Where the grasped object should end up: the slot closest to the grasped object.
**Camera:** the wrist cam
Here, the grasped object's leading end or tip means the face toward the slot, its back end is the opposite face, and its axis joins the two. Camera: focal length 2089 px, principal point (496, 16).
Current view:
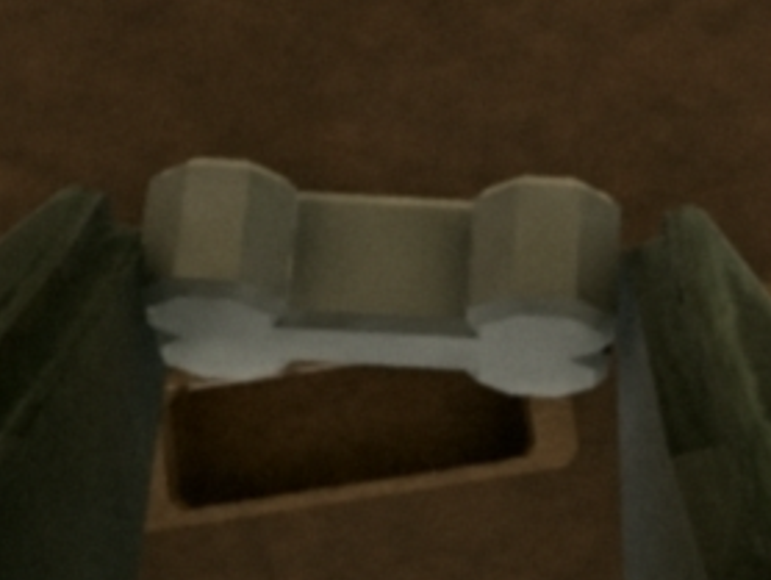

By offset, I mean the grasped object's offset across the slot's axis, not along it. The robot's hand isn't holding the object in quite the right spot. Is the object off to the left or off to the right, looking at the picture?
It's off to the right.

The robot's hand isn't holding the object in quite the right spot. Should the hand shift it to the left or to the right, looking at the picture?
It should shift it to the left.

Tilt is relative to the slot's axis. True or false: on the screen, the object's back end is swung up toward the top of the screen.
True

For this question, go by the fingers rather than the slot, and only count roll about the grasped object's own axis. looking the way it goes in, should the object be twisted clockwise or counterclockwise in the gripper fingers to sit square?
counterclockwise

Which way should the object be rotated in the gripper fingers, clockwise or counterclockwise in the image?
Counterclockwise

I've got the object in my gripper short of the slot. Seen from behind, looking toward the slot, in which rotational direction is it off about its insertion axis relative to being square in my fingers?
Clockwise

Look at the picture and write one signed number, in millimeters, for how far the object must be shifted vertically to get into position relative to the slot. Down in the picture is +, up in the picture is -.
+6.5 mm

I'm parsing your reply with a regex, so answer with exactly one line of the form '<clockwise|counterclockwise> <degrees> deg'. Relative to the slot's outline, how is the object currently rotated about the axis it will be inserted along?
clockwise 12 deg

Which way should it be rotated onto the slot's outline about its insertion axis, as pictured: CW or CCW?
CCW
